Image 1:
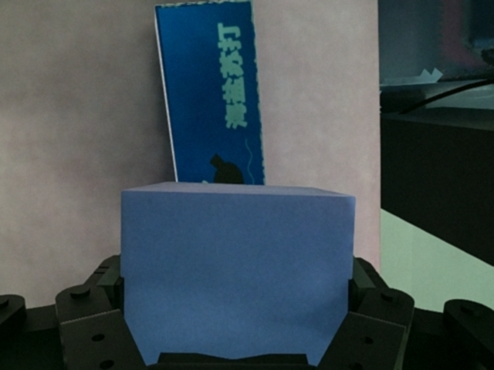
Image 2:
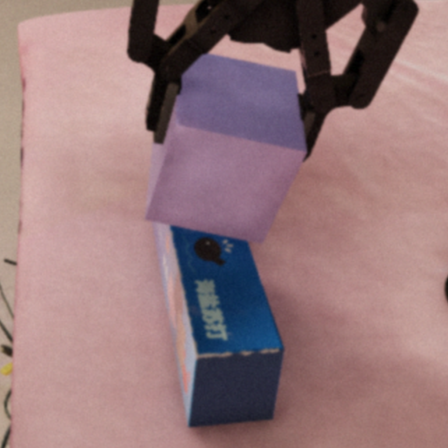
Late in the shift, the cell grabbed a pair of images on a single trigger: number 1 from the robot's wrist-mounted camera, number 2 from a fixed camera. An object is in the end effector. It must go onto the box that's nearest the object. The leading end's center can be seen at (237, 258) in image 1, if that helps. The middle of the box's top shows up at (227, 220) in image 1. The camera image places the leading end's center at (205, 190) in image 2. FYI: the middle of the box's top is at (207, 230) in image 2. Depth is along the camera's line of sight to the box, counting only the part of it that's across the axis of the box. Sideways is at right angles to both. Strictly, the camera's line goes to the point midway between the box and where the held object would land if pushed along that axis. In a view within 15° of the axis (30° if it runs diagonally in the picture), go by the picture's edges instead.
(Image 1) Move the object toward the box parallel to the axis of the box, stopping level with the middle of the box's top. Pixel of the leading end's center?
(230, 243)
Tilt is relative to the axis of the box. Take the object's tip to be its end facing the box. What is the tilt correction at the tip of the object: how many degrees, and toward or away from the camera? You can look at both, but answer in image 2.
10° toward the camera
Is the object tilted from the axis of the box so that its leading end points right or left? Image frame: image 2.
left
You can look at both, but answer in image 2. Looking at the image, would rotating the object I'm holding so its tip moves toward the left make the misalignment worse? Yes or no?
Yes
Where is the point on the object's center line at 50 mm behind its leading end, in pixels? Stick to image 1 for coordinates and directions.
(236, 290)
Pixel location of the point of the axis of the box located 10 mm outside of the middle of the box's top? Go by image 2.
(208, 216)
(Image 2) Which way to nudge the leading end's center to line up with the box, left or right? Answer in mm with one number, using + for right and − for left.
2.9
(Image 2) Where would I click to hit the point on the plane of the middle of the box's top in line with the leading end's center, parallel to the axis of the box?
(203, 218)
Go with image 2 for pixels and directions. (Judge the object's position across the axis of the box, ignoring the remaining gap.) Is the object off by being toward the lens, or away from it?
Away from the lens, 12.3 mm.
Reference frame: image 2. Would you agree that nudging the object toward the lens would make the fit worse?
No
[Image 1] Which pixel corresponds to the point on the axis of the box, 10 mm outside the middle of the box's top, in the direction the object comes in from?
(230, 226)
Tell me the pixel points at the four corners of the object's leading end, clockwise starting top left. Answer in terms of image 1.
(167, 181), (314, 187), (307, 333), (162, 328)
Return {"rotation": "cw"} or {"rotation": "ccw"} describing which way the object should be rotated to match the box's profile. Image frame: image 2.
{"rotation": "ccw"}
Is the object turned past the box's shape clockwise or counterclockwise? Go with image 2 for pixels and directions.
clockwise
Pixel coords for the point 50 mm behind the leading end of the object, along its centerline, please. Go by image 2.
(229, 126)
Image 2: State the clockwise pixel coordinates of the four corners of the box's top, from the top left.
(151, 146), (215, 143), (286, 349), (195, 354)
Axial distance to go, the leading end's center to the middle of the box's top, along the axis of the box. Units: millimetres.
20.0 mm
